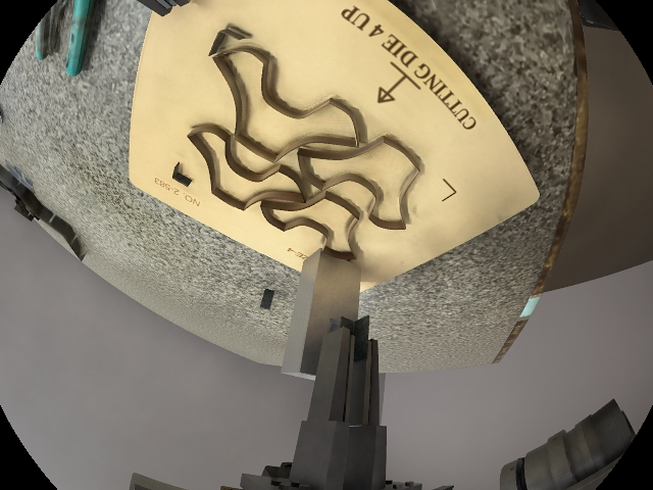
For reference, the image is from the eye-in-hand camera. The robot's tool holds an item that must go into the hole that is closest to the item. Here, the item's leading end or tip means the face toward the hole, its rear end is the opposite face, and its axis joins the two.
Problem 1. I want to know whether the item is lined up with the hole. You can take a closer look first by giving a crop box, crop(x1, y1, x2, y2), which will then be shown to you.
crop(260, 300, 370, 410)
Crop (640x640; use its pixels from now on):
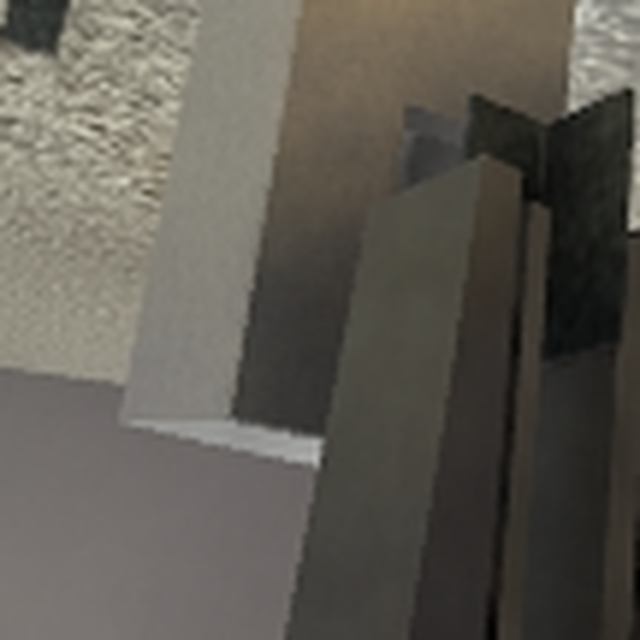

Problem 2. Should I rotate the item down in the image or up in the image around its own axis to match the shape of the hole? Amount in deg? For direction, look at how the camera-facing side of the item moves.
down, 4.4°

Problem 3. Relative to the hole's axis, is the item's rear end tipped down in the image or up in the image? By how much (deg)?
up, 5.5°

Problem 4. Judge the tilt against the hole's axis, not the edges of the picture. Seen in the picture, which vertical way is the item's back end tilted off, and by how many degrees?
Up, 5.5°

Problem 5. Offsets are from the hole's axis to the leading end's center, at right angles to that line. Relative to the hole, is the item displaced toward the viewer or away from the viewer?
Toward the viewer

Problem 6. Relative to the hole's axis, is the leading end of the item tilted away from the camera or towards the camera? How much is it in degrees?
towards, 3.4°

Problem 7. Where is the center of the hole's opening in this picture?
[439, 246]

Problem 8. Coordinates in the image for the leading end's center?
[496, 235]

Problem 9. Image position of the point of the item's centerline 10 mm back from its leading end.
[573, 205]

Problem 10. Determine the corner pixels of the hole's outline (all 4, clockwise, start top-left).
[406, 102], [502, 135], [473, 390], [369, 366]

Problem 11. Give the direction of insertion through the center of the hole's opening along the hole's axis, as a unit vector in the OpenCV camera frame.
[-0.56, 0.43, 0.71]

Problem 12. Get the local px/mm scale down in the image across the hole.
9.6

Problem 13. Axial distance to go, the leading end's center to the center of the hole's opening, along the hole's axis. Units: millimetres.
20.5 mm

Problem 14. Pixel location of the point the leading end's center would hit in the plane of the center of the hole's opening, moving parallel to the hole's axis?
[367, 264]

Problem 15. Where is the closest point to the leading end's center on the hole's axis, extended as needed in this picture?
[571, 215]

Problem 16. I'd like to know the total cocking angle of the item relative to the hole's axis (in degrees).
6.5°
